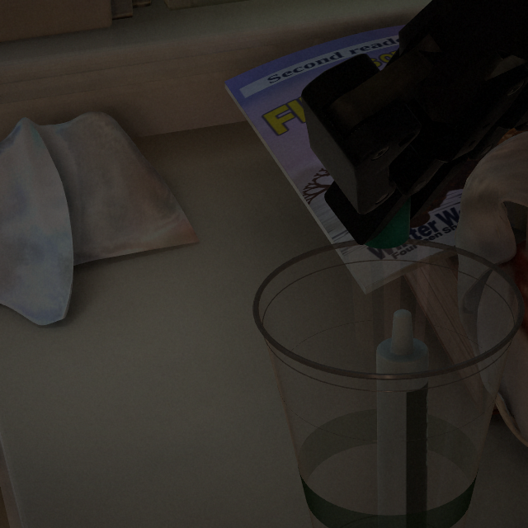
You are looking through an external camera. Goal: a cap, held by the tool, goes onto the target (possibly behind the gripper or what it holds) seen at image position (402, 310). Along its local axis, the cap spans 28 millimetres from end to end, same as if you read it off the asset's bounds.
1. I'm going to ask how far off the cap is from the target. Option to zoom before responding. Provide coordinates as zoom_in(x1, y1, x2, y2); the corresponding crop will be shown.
zoom_in(340, 190, 500, 350)
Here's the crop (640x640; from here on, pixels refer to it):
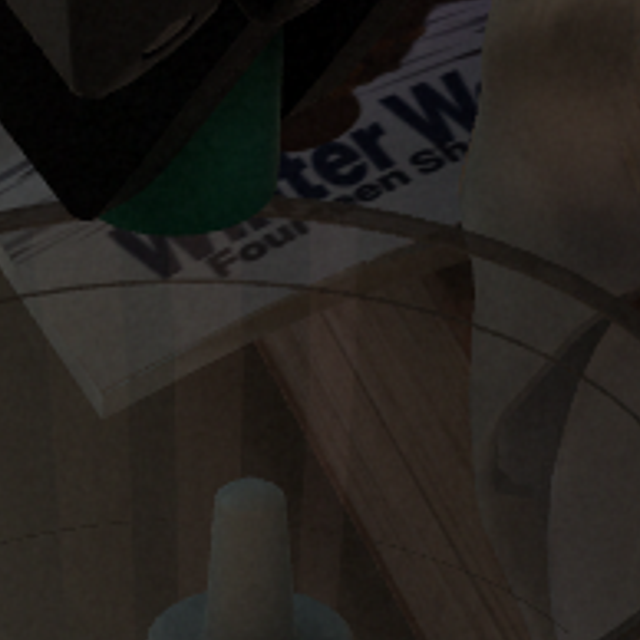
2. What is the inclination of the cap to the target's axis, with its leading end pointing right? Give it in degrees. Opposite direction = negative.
1
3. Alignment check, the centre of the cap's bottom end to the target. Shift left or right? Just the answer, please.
Right
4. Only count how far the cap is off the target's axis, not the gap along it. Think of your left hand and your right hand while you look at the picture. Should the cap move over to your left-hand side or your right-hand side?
It should move over to the right-hand side.
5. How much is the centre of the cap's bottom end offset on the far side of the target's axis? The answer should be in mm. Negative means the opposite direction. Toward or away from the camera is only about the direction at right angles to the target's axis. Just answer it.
5
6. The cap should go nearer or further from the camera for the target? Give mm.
Nearer, 5 mm.
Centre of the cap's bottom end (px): [176, 190]
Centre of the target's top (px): [250, 483]
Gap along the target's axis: 26 mm
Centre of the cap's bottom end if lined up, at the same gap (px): [251, 220]
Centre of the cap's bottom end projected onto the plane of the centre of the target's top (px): [177, 452]
